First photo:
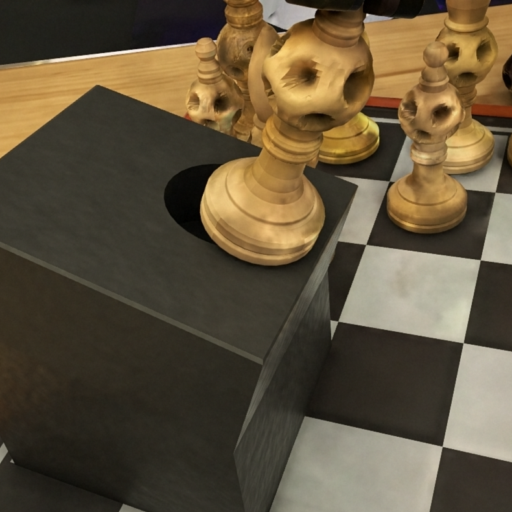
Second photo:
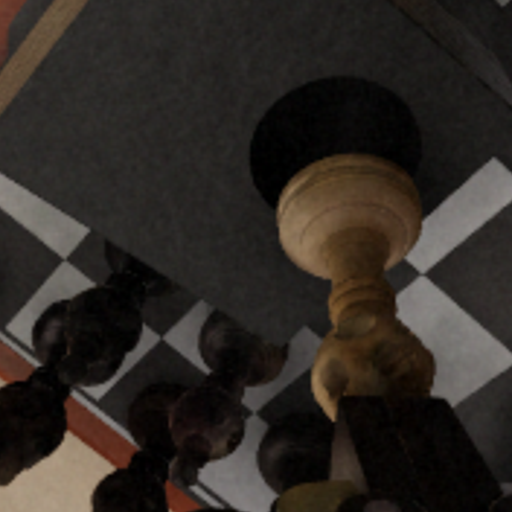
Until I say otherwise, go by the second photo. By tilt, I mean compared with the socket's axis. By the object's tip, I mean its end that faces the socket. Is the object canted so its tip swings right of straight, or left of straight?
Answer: Right
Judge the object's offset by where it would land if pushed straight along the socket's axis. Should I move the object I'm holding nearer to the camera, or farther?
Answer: I should move it nearer.
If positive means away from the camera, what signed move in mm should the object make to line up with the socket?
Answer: -10.2 mm
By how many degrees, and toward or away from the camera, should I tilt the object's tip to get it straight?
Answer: 9 degrees, away from the camera.
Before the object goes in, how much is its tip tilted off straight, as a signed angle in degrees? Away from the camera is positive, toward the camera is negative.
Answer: -9°
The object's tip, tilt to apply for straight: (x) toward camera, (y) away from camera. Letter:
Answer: y
